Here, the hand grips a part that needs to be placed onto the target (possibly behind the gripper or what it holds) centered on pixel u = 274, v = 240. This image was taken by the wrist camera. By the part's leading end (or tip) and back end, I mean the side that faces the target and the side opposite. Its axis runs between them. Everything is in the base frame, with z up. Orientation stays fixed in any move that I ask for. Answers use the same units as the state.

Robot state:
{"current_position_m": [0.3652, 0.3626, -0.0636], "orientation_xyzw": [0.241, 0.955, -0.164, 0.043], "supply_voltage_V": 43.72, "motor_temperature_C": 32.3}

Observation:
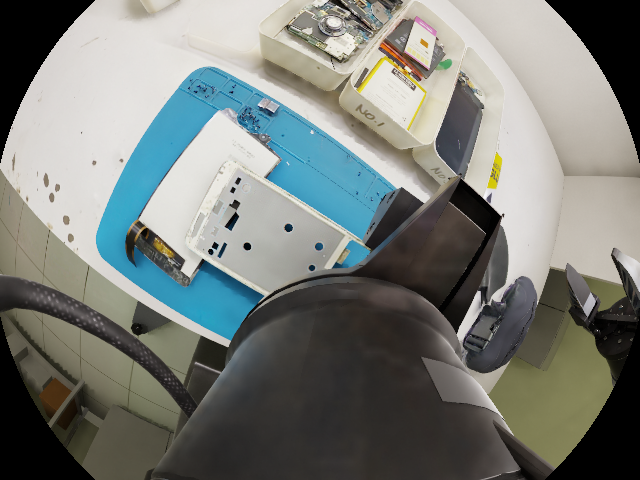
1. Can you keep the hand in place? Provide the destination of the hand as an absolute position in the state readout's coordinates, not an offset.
[0.3652, 0.3626, -0.0636]

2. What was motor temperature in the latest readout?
32.3 C
